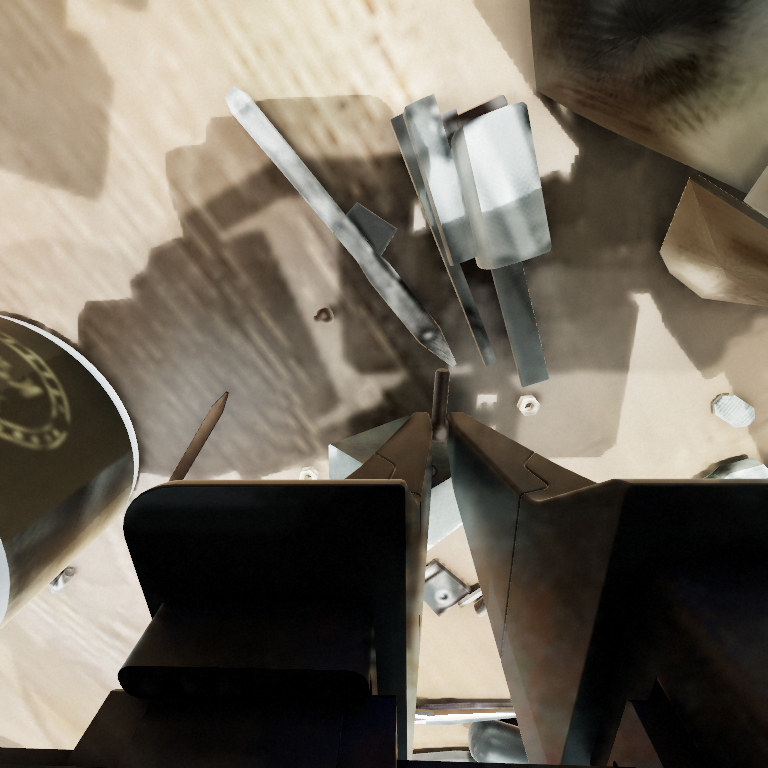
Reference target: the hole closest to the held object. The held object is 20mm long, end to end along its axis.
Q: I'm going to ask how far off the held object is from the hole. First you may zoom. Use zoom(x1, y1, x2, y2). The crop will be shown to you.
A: zoom(350, 320, 520, 490)
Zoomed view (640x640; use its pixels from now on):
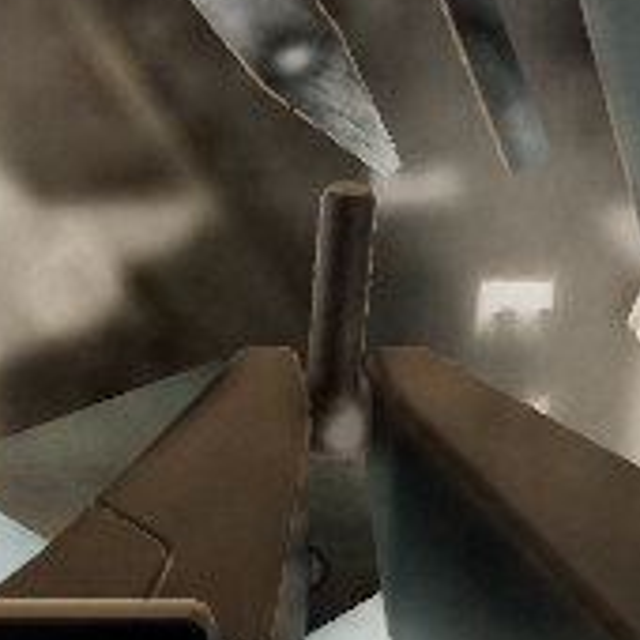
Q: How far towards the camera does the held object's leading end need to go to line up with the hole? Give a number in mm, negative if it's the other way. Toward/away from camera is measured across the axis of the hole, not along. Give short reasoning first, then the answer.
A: Leading end at (328, 440), hole at (269, 564)
Gap along the axis ≈ 8.9 mm
Pushed straight in, it lands at (319, 544)
Its miss has a component of 25.7 px away from the camera
Scale that way ≈ 6.74 px/mm
Offset = 25.7 / 6.74 = 3.8 mm
Answer: 3.8
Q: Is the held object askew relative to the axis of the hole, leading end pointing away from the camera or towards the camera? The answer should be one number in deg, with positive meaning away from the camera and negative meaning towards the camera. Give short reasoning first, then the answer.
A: If it were straight, the held object would be seen about 64° from end-on
It's seen about 62° from end-on
Its tail end leans 64 - 62 = 2° towards the camera, so its leading end points away from the camera
Answer: 2
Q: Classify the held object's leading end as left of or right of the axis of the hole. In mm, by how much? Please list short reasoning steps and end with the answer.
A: Leading end at (328, 440), hole at (269, 564)
Gap along the axis ≈ 8.9 mm
Pushed straight in, it lands at (319, 544)
Its miss has a component of 48.4 px right
Scale that way ≈ 13.16 px/mm
Offset = 48.4 / 13.16 = 3.7 mm
Answer: 3.7 mm right
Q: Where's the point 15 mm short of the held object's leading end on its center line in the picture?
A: (344, 256)
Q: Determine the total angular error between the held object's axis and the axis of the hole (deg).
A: 2
